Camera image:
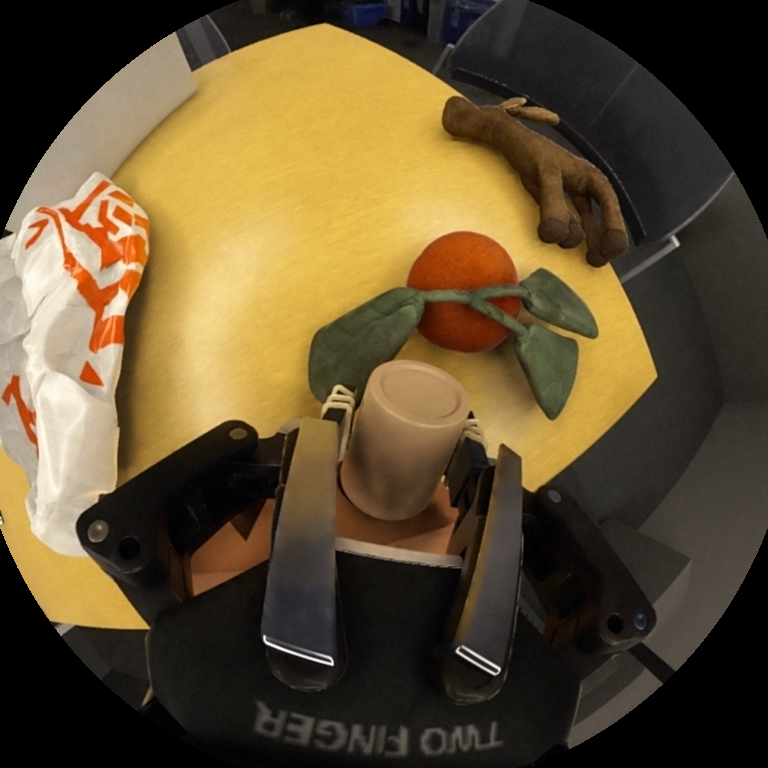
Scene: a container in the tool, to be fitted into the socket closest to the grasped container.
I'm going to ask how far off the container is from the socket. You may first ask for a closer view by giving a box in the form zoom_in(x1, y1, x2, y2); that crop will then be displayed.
zoom_in(310, 310, 550, 550)
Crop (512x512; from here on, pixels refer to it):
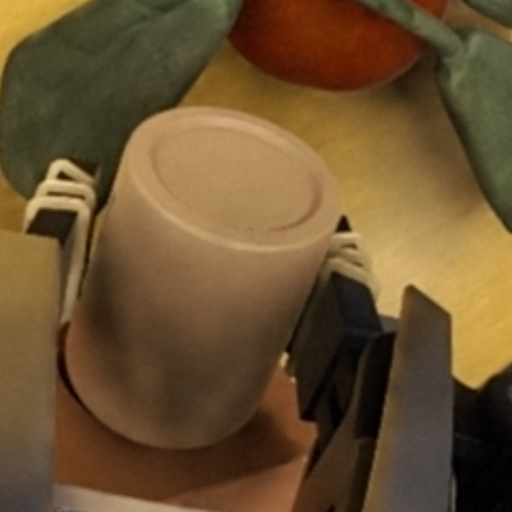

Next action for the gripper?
Tilt the container's tail end 9.3° to the far side, pivoting on its leading end. Shift the container 3 mm left and 5 mm to the far side. Then slide it straight in.
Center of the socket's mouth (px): [152, 360]
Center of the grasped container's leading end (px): [168, 357]
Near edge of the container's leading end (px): [139, 442]
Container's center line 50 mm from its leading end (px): [231, 185]
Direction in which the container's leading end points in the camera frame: [-0.20, 0.79, 0.59]
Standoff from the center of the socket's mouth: 8 mm
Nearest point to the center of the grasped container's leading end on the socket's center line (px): [159, 338]
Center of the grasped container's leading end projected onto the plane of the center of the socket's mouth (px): [160, 379]
